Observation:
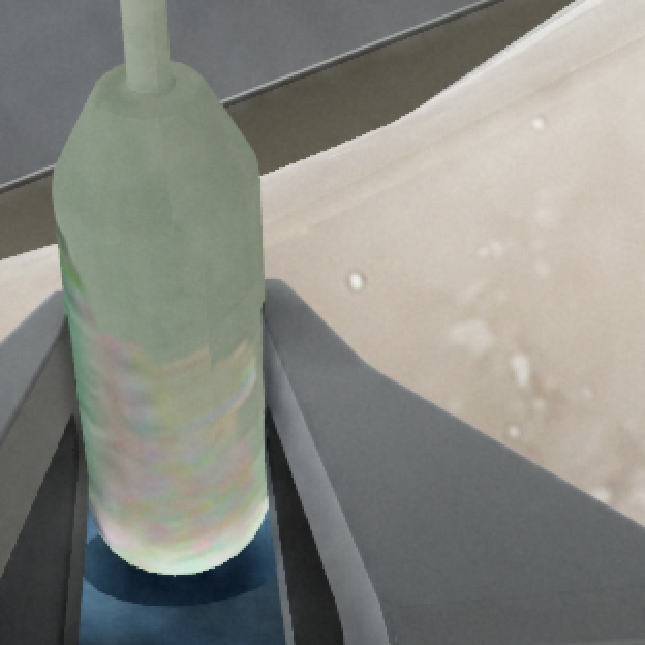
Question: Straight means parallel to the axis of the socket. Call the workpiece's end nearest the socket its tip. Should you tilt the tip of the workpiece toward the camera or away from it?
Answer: toward
